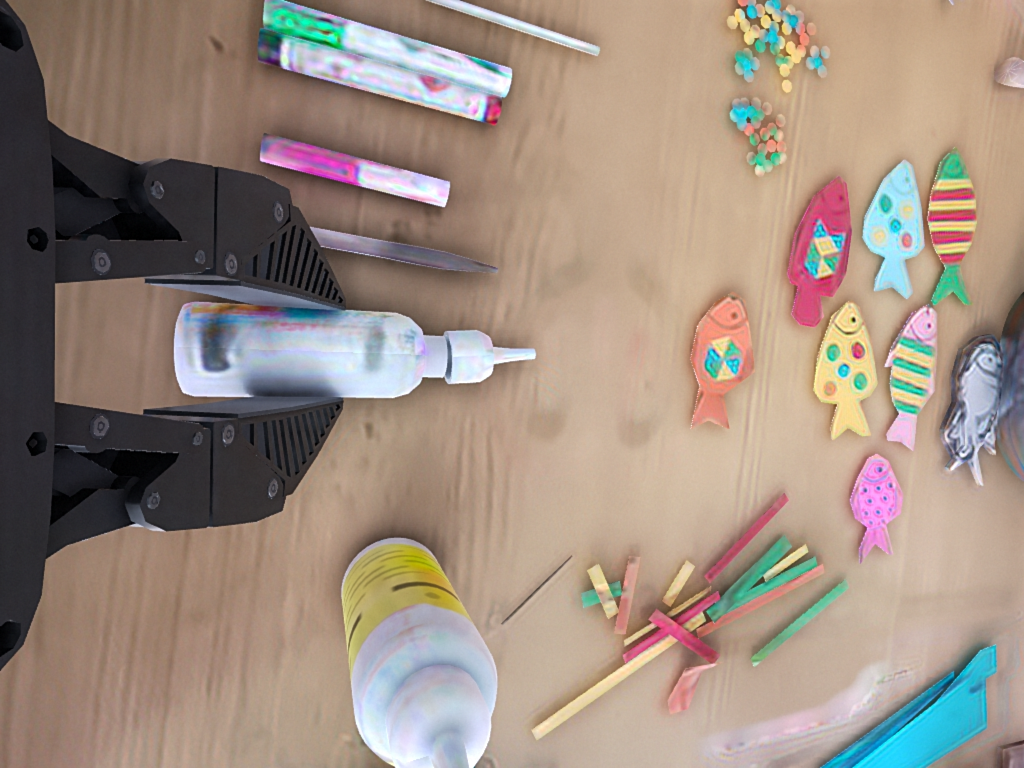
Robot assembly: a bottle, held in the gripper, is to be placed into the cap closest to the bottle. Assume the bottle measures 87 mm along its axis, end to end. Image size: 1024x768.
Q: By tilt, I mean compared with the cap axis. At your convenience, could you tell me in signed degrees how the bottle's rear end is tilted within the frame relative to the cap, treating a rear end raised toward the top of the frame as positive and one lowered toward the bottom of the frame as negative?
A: +4°
